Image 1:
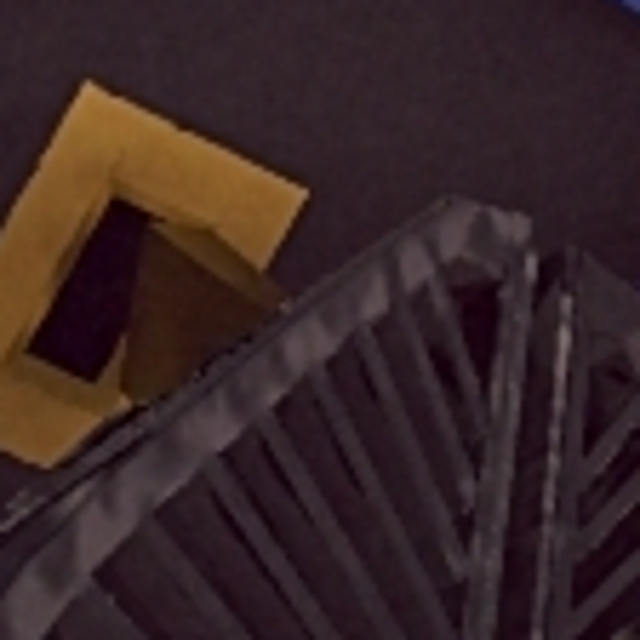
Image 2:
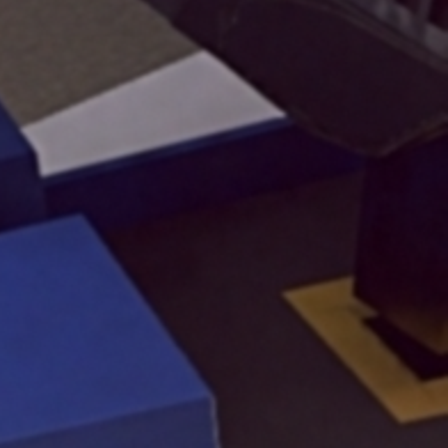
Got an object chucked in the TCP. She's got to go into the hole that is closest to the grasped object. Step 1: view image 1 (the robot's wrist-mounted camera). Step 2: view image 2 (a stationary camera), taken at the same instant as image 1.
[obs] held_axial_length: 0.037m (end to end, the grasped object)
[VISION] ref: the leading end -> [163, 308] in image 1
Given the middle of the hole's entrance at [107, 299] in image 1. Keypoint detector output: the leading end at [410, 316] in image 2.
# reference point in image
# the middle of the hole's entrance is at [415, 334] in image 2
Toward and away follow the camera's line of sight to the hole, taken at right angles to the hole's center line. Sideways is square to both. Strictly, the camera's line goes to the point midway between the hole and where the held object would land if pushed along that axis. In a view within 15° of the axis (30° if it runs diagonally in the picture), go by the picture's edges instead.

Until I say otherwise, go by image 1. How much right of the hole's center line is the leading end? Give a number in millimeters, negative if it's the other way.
3
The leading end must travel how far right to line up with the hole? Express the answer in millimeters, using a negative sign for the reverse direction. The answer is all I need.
-3
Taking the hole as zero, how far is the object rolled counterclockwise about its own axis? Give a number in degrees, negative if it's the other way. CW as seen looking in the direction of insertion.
18
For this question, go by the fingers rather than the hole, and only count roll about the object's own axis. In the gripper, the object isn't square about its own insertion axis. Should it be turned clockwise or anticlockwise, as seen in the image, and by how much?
clockwise, 18°
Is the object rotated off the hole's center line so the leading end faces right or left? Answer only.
left
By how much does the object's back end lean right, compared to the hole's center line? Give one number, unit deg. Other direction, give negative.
7
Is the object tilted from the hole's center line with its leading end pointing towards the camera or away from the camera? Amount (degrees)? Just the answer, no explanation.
away, 5°
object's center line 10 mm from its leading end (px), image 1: [205, 348]
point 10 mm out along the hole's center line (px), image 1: [133, 359]
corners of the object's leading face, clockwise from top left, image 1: [145, 220], [208, 227], [180, 394], [117, 388]
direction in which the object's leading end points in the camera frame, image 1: [-0.25, -0.13, 0.96]
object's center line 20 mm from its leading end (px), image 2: [424, 180]
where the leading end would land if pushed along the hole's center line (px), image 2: [410, 350]
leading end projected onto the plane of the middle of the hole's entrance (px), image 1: [149, 280]
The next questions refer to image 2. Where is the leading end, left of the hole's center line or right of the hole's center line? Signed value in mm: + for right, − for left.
-1
